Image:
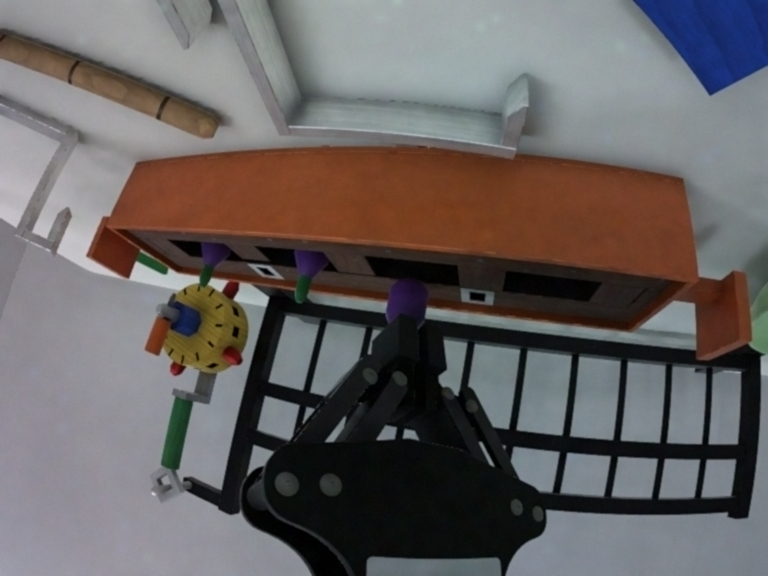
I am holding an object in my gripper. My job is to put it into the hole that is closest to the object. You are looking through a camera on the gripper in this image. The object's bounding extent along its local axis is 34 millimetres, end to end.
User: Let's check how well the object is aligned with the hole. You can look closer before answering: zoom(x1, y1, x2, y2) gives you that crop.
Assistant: zoom(340, 190, 530, 380)
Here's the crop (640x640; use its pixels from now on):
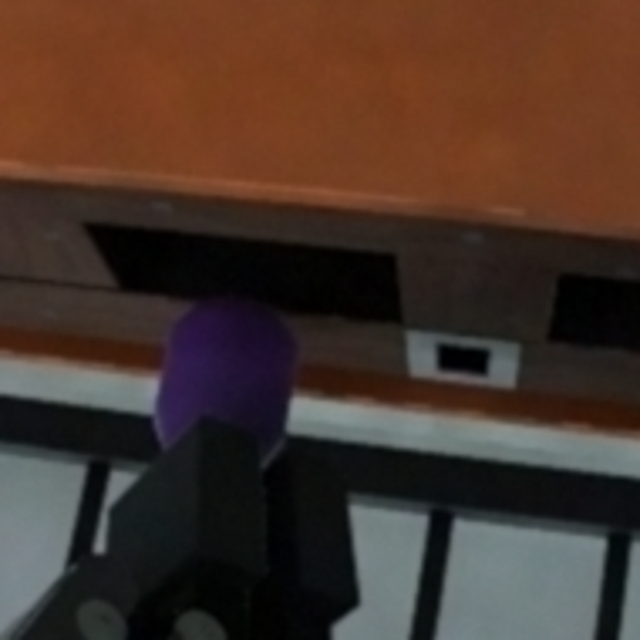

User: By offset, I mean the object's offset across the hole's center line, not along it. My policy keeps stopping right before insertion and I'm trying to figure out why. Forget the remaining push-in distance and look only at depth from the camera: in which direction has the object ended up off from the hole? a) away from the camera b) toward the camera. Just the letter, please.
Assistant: a

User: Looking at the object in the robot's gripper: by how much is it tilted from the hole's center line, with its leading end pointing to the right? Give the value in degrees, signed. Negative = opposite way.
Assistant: 0

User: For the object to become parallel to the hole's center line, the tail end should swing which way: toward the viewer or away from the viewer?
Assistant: Away

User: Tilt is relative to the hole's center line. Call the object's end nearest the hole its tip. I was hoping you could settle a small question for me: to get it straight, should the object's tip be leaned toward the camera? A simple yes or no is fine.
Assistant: Yes
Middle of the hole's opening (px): (244, 275)
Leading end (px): (240, 316)
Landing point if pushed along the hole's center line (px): (246, 286)
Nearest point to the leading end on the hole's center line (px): (238, 307)
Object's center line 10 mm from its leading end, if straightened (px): (224, 397)
